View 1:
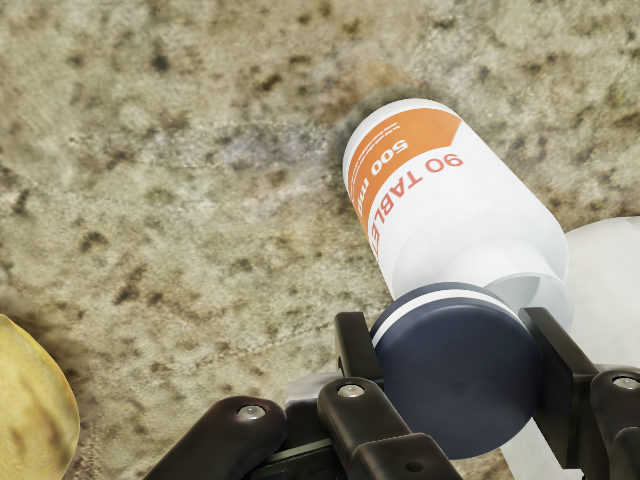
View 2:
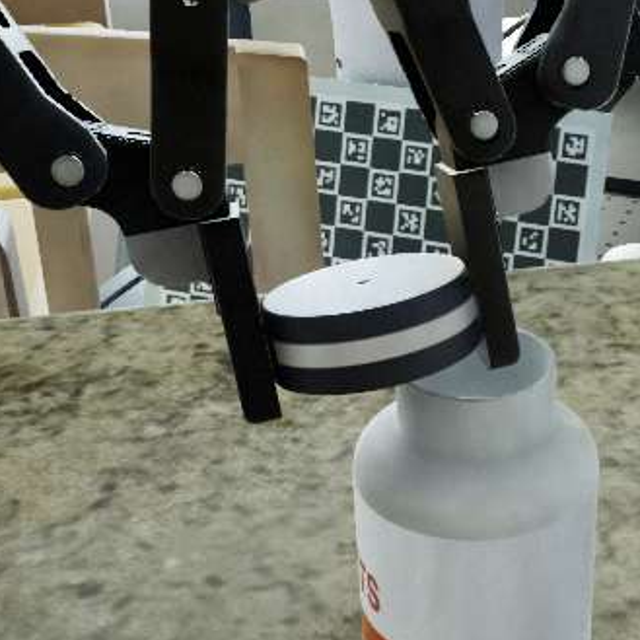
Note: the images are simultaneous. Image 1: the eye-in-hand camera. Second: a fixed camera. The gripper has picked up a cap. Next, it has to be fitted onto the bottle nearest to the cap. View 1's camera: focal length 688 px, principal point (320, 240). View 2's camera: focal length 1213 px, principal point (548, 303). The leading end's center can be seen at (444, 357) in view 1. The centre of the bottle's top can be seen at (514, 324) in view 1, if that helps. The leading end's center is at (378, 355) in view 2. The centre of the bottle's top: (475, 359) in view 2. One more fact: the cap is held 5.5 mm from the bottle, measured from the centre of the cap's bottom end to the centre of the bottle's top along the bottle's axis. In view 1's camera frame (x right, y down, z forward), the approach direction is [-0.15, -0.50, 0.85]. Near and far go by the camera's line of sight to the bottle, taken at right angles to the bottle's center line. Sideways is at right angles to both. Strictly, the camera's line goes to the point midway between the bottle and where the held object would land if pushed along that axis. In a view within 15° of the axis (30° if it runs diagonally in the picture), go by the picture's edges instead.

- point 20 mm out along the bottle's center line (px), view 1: (548, 378)
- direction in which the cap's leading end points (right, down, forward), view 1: [-0.03, -0.31, 0.95]
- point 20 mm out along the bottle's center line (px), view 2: (475, 267)
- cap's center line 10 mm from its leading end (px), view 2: (368, 305)
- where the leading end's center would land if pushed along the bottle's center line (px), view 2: (379, 380)
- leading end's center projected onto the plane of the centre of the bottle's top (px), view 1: (437, 342)
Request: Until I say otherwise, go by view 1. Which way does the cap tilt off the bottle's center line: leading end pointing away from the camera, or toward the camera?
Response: away
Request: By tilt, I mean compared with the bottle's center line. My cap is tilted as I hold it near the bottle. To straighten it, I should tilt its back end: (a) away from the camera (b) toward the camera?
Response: a
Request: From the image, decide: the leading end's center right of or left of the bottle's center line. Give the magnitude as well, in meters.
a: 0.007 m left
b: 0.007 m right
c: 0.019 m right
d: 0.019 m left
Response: d
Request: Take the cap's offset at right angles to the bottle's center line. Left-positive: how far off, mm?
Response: 19 mm
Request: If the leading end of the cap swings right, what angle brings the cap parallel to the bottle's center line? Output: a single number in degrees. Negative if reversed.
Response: 0
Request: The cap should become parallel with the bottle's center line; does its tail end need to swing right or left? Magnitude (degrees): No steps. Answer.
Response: 0°
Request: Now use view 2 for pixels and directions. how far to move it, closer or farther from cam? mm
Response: farther, 7 mm
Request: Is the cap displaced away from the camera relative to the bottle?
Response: No
